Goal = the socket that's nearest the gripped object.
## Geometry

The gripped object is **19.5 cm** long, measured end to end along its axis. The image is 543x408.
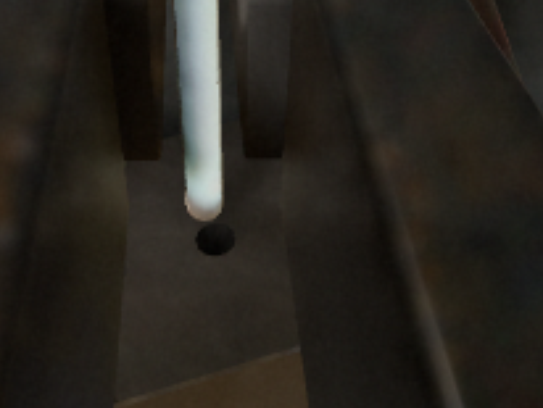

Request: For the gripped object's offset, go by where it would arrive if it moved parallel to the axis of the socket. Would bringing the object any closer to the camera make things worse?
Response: No
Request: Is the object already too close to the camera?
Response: No
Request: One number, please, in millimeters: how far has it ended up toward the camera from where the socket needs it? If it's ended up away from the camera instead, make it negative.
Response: -2.9 mm
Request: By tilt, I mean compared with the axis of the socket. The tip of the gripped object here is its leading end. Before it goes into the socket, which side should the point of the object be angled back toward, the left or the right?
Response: It should be angled back toward the right.
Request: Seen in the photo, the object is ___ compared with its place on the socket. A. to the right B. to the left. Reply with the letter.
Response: B
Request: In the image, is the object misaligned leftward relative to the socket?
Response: Yes
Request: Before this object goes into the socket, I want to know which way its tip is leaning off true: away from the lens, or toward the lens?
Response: Away from the lens
